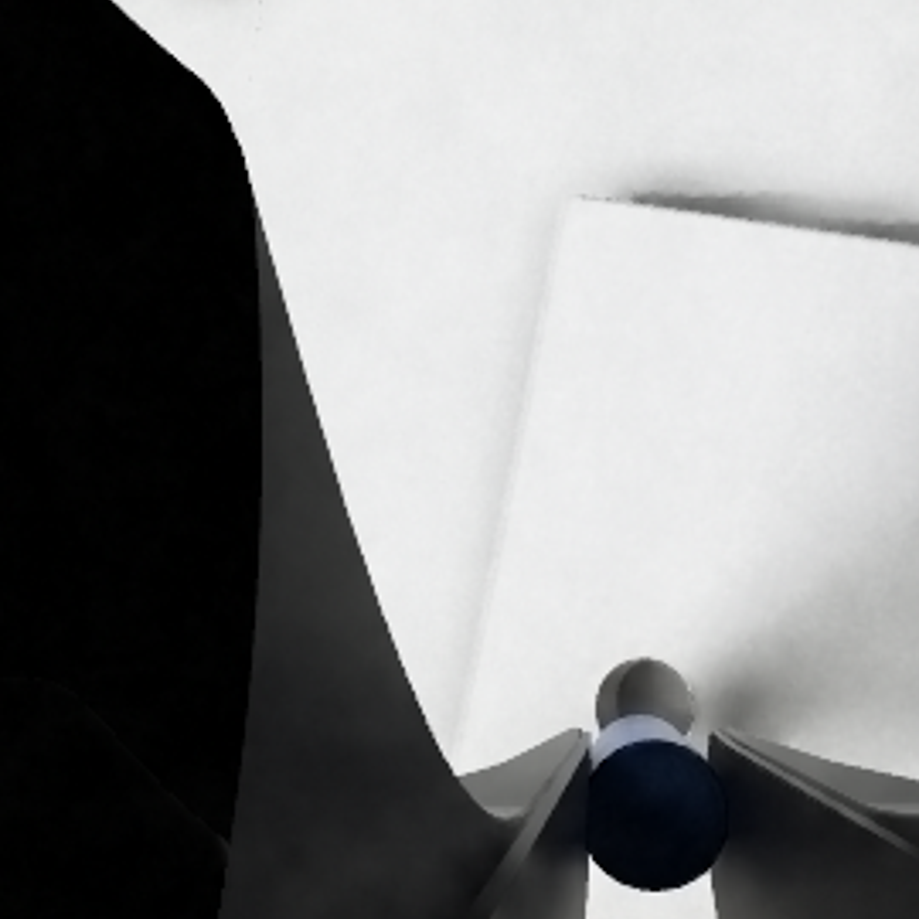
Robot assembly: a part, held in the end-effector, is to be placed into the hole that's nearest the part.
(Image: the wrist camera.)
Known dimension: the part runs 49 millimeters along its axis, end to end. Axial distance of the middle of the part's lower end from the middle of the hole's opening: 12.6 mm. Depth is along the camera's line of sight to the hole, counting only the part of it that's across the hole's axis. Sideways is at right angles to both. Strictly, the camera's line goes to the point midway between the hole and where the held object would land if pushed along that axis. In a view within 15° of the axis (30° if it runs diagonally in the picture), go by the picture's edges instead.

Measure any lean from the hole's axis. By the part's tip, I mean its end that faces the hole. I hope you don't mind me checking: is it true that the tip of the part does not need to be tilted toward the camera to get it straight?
No
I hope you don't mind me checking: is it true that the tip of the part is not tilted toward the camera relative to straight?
Yes
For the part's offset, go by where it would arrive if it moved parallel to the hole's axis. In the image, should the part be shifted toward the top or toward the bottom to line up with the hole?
Toward the top
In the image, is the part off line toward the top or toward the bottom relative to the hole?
Toward the bottom
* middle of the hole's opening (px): (643, 709)
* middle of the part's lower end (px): (641, 766)
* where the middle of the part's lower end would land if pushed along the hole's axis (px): (660, 754)
